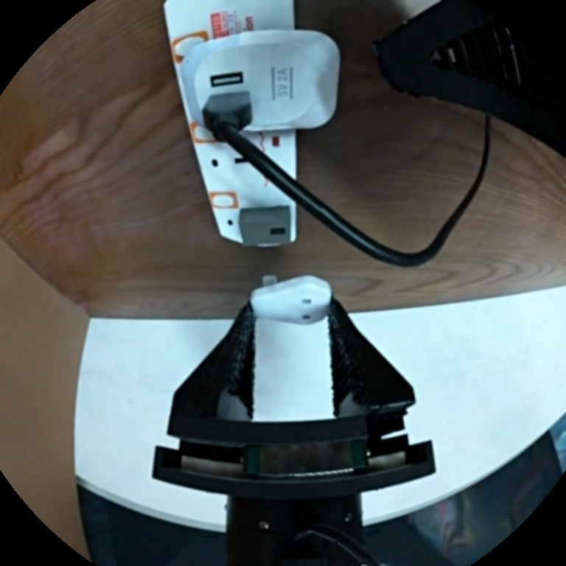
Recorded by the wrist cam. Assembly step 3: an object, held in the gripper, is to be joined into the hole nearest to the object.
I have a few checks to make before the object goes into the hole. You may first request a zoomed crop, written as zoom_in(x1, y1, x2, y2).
zoom_in(200, 190, 330, 320)
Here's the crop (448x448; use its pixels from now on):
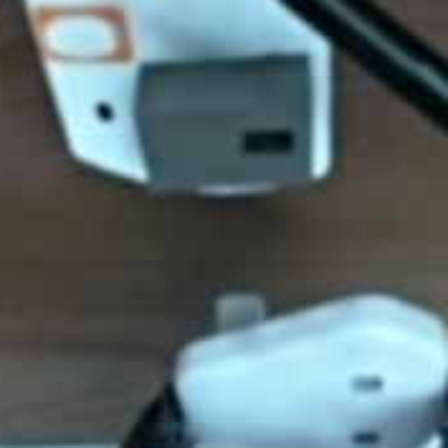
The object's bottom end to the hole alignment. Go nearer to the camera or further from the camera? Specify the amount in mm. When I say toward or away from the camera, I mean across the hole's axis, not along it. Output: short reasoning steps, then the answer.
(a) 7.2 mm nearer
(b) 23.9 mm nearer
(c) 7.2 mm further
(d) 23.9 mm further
Leading end at [241, 298], hole at [267, 142]
Gap along the axis ≈ 33.8 mm
Pushed straight in, it lands at [241, 166]
Its miss has a component of 23.9 px further from the camera
Scale that way ≈ 3.32 px/mm
Offset = 23.9 / 3.32 = 7.2 mm
So: a
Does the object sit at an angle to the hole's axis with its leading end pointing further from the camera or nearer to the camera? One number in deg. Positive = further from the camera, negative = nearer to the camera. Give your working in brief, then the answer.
If it were straight, the object would be seen about 56° from end-on
It's seen about 53° from end-on
Its back end leans 56 - 53 = 3° nearer to the camera, so its leading end points further from the camera
So: 3
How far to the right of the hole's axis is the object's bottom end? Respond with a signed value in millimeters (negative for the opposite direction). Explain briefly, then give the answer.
Leading end at [241, 298], hole at [267, 142]
Gap along the axis ≈ 33.8 mm
Pushed straight in, it lands at [241, 166]
Its miss has a component of 26.0 px to the left
Scale that way ≈ 4.76 px/mm
Offset = 26.0 / 4.76 = 5.5 mm
So: -5.5
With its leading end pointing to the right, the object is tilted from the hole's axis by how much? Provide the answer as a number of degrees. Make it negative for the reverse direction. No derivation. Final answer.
2
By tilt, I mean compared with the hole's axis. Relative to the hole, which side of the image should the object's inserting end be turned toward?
Left
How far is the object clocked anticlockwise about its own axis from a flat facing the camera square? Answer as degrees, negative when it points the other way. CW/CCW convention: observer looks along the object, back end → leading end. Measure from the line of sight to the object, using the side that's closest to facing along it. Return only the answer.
8
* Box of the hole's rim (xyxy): [240, 129, 293, 155]
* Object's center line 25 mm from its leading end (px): [236, 415]
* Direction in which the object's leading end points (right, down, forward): [0.00, -0.82, 0.58]
